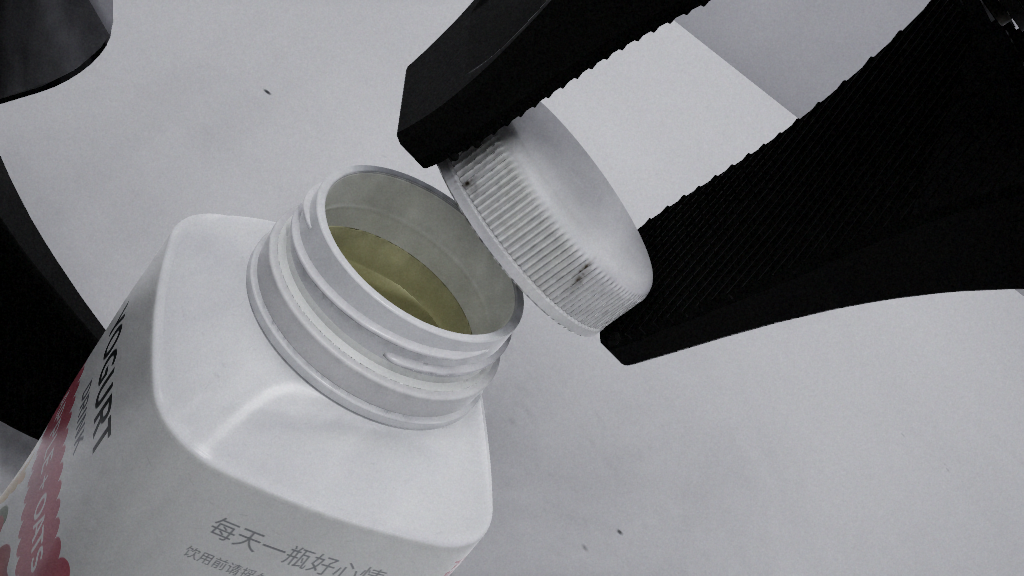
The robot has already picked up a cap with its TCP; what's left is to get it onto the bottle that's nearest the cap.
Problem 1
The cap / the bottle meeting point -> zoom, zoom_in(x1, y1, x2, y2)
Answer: zoom_in(210, 0, 740, 530)
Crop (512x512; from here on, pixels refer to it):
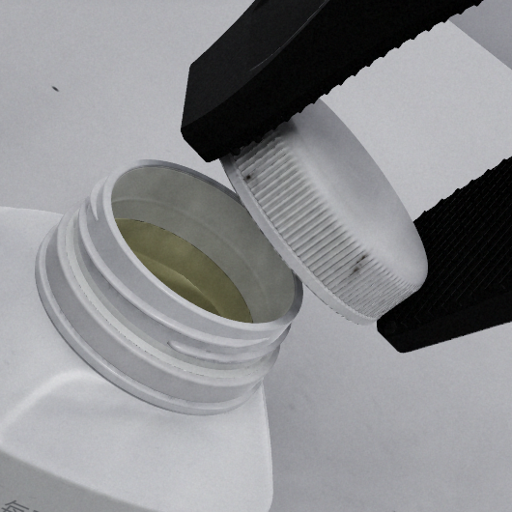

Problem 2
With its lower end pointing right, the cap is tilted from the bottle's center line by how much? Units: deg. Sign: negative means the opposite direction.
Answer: -15

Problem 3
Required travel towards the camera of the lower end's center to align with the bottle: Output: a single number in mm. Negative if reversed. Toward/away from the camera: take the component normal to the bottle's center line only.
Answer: +7.0

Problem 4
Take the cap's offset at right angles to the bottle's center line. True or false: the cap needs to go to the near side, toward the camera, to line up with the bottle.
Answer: True

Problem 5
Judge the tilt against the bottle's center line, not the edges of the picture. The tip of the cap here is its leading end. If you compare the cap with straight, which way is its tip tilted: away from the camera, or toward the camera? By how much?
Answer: Toward the camera, 13 degrees

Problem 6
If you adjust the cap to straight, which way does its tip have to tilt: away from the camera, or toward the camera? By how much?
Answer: Away from the camera, 13 degrees

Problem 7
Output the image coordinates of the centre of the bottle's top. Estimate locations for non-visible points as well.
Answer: [206, 241]

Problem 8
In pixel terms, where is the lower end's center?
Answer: [295, 218]

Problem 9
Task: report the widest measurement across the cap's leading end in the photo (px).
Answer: 261

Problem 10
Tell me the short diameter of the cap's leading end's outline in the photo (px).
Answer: 67

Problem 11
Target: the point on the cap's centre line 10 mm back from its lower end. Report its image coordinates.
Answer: [346, 179]

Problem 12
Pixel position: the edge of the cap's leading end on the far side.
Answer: [308, 185]

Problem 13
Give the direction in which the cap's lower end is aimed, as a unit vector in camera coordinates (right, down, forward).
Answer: [-0.78, 0.57, 0.28]

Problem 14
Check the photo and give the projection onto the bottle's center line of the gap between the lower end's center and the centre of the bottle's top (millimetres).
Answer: 8.6

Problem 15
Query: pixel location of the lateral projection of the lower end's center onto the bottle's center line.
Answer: [236, 201]

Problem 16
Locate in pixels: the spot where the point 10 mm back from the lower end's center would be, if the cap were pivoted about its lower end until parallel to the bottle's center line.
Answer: [331, 171]

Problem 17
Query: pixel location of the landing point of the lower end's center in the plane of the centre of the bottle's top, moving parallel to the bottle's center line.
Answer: [264, 256]
